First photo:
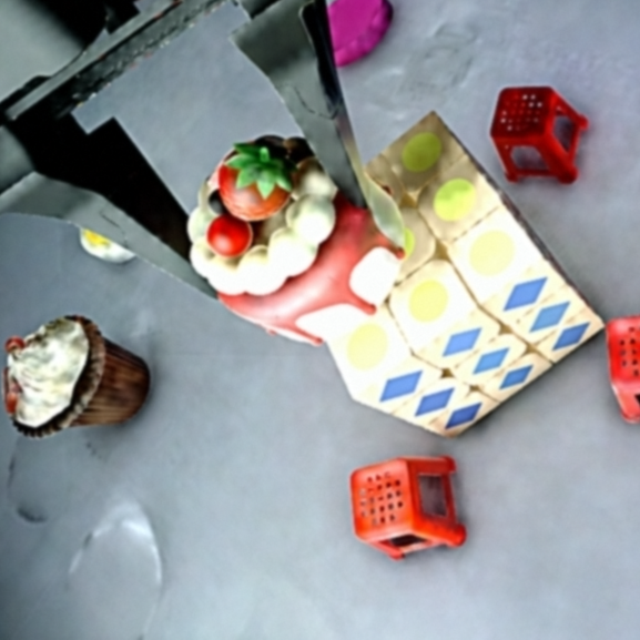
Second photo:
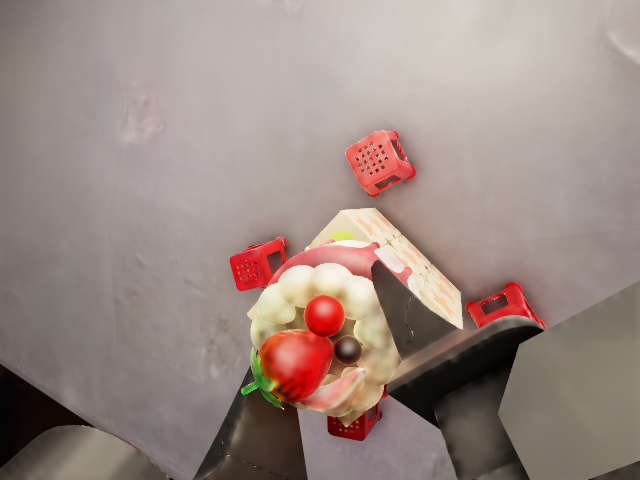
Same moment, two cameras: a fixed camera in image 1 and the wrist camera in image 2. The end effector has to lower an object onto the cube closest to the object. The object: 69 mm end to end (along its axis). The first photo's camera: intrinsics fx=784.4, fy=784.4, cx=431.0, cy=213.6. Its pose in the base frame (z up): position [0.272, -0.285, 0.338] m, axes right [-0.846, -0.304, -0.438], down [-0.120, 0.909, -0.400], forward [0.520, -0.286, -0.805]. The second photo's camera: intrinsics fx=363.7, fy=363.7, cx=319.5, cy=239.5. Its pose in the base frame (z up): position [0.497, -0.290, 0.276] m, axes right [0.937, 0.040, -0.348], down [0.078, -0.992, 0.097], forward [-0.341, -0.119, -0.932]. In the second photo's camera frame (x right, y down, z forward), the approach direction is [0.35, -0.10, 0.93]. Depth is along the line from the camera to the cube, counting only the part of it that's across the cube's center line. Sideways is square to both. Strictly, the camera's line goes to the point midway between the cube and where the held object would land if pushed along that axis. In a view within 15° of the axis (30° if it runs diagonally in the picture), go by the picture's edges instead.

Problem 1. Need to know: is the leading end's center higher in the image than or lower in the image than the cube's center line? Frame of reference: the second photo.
higher
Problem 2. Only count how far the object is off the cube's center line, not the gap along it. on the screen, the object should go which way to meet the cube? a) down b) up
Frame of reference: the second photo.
a
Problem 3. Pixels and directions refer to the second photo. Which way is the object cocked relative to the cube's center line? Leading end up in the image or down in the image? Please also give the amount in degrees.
0.0°
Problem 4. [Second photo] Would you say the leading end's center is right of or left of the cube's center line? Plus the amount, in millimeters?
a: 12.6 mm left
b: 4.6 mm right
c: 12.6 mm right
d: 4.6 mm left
c
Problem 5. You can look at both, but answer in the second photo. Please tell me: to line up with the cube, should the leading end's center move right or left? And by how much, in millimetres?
12.6 mm left
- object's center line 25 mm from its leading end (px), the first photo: [288, 229]
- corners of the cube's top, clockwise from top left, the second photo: [340, 208], [464, 333], [344, 429], [244, 313]
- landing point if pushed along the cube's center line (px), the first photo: [359, 275]
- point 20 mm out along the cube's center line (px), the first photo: [371, 225]
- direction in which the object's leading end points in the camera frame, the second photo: [0.34, -0.10, 0.93]
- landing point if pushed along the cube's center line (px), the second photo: [365, 298]
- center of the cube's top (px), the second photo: [342, 322]
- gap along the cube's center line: 23.3 mm
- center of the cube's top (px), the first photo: [396, 244]
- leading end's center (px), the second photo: [354, 310]
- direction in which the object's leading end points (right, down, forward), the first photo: [0.44, 0.40, 0.80]
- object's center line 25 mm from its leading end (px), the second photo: [338, 327]
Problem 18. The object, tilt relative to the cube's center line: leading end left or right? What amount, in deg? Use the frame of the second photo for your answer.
0.2° left
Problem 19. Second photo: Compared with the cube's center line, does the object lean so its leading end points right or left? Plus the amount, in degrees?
0.2° left
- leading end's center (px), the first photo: [327, 254]
